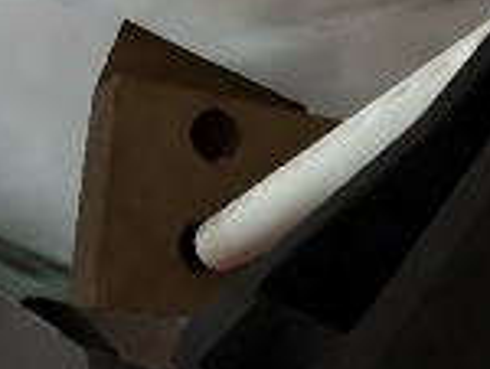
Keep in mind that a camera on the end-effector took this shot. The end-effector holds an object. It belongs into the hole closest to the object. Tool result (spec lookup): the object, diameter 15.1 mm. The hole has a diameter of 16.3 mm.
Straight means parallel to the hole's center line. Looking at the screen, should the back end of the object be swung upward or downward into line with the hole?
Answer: downward
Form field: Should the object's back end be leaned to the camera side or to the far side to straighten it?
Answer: The back end should be leaned 3° to the far side.
